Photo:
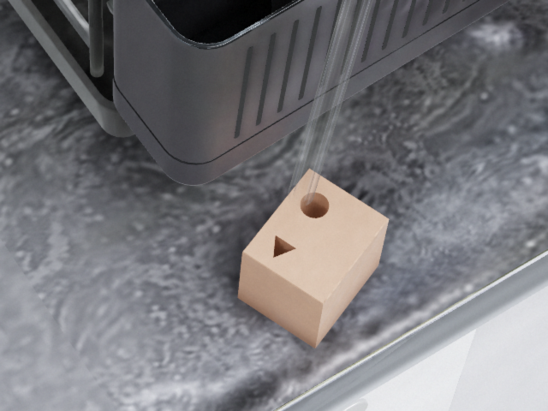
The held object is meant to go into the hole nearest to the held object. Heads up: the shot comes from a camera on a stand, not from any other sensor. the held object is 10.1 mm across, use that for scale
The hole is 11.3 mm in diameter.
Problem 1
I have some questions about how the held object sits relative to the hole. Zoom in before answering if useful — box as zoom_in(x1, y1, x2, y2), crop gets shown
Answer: zoom_in(250, 140, 350, 240)
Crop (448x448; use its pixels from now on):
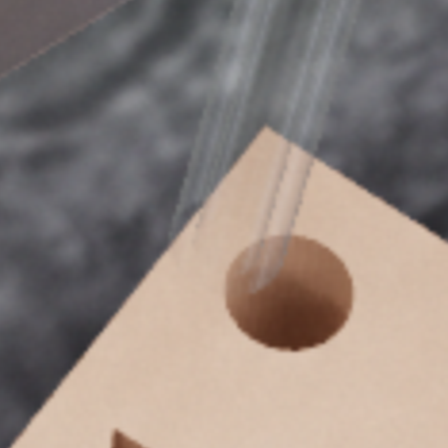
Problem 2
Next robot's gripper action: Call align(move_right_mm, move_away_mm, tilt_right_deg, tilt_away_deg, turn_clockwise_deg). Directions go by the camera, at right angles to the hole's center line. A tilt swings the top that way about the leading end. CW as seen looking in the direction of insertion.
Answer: align(6.0, -1.9, -4, -6, 0)
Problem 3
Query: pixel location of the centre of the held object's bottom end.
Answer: [226, 246]
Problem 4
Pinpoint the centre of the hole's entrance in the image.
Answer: [289, 292]
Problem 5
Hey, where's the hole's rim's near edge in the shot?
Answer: [280, 350]
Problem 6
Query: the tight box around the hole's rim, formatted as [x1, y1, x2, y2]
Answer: [224, 234, 353, 351]
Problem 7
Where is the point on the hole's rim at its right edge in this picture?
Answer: [353, 302]
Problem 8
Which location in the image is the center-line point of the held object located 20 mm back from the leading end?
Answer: [264, 116]
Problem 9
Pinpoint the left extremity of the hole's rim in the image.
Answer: [224, 282]
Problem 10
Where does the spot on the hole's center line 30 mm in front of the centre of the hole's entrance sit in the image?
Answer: [315, 125]
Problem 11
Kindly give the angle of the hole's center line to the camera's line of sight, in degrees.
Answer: 28.1°
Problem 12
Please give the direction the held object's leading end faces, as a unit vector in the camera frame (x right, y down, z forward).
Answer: [-0.15, 0.54, 0.83]
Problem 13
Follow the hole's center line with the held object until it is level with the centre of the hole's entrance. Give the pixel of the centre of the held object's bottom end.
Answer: [224, 262]
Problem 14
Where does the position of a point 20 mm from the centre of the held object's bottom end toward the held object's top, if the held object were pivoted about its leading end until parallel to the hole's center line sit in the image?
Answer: [242, 135]
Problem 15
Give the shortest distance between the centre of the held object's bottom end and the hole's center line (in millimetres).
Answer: 6.3 mm
